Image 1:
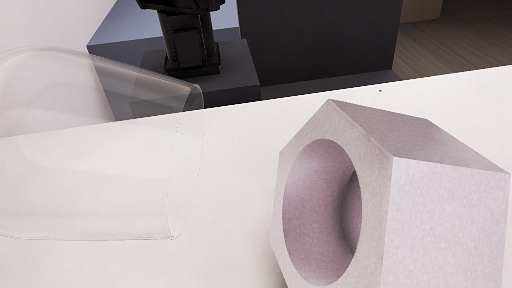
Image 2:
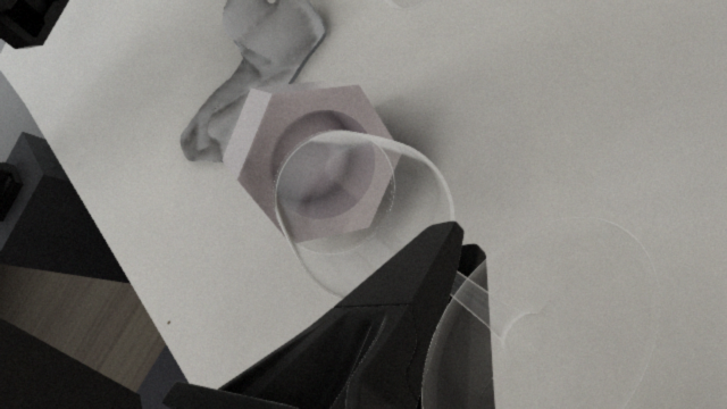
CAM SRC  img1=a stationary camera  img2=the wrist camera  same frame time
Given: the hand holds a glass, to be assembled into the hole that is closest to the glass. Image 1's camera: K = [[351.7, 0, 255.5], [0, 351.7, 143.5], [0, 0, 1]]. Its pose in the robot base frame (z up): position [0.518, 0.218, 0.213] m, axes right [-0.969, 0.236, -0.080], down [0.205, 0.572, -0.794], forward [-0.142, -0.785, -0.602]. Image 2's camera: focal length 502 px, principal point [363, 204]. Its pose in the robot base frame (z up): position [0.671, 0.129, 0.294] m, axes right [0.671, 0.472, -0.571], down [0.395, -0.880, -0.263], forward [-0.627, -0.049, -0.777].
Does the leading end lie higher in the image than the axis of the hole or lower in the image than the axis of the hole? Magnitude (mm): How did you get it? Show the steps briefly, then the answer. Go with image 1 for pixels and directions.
Leading end at [183, 160], hole at [314, 209]
Gap along the axis ≈ 56.6 mm
Pushed straight in, it lands at [320, 175]
Its miss has a component of 34.2 px up in the image
Scale that way ≈ 2.44 px/mm
Offset = 34.2 / 2.44 = 14.0 mm
Answer: 14.0 mm higher
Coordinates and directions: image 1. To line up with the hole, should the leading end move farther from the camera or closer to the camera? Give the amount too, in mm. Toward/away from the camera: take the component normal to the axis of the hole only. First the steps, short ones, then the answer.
Image 1: leading end at [183, 160], hole at [314, 209]
Image 2: leading end at [335, 193], hole at [324, 165]
Let g be the gap along the axis, d the offset away from image 1's camera, and s the offset downward in image 1
s ≈ -14.0 mm
In image 1 it looks 46.2 mm out along the axis: 0.85 g + 0.53 d + 0.03 s = 46.2
In image 2 it looks 7.6 mm across the axis (down is positive): 0.74 d - 0.68 s = 7.6
Solving: g = 56.5 mm, d = -2.6 mm
Answer: 2.6 mm farther
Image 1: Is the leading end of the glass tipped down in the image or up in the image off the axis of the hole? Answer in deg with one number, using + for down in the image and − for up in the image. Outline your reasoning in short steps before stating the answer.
Leading end at [183, 160]
30 mm back along its center line: [90, 147]
If it were straight, that would be at [90, 149]
The difference has a component of 2.0 px up in the image
At about 3.12 px/mm, that's 2.0 / 3.12 = 0.6 mm
Its tail end leans asin(0.6 / 30) = 1° that way, so its leading end points down in the image
Answer: 1
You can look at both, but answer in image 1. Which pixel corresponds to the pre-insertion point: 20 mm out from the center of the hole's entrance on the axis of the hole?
[271, 206]
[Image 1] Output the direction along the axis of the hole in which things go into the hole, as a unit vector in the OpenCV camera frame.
[0.92, 0.13, 0.37]
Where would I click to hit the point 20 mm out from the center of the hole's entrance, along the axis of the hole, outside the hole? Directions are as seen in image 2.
[337, 173]
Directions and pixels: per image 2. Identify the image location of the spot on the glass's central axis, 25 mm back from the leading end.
[356, 209]
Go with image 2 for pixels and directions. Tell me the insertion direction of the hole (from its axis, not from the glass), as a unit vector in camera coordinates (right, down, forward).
[-0.39, -0.26, 0.89]
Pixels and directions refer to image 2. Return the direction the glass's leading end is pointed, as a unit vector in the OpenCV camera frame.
[-0.37, -0.27, 0.89]
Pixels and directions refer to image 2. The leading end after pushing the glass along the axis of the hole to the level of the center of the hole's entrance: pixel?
[299, 167]
